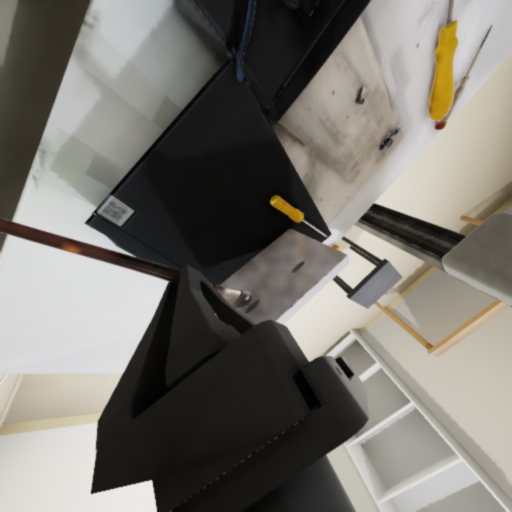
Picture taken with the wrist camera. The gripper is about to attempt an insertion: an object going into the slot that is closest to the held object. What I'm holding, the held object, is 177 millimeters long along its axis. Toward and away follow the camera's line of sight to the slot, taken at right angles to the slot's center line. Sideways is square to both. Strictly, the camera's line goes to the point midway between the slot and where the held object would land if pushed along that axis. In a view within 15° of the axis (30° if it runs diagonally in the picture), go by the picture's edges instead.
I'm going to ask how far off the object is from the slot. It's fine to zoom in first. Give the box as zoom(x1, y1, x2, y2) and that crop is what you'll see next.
zoom(190, 230, 290, 330)
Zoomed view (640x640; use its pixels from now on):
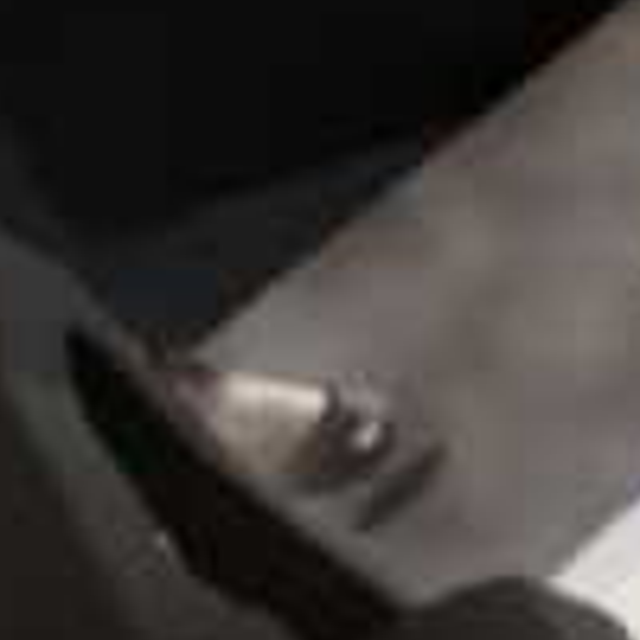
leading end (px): [384, 463]
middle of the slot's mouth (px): [401, 489]
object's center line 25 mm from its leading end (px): [310, 439]
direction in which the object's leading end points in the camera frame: [0.43, 0.37, 0.82]
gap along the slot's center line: 10.8 mm
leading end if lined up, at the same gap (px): [376, 459]
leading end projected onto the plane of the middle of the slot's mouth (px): [409, 494]

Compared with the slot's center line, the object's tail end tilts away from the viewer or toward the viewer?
toward

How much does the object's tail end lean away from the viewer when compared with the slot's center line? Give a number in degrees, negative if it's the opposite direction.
-15

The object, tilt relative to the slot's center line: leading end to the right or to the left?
right

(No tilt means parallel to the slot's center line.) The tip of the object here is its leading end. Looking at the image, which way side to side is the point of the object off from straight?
Right
